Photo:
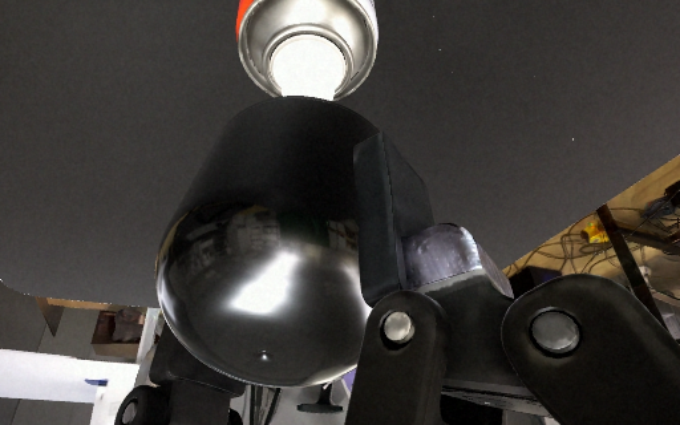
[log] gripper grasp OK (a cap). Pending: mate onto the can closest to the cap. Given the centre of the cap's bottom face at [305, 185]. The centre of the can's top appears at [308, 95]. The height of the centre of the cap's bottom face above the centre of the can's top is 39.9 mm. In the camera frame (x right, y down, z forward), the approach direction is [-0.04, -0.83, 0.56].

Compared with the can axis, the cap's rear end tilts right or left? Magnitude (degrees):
Left, 8°
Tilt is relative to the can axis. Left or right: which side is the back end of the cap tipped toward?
Left
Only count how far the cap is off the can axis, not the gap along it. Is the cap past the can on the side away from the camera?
No
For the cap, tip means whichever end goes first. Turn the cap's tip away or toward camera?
toward
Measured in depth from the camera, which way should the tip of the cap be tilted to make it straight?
Toward the camera
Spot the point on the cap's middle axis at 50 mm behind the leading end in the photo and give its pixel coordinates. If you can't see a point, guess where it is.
[266, 344]
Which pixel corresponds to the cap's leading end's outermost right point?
[401, 194]
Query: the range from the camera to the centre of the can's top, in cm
14.7 cm
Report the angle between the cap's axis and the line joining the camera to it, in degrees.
38°
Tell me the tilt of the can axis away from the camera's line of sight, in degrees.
40°
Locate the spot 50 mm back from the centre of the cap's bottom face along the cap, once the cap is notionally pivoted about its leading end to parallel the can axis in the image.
[305, 373]
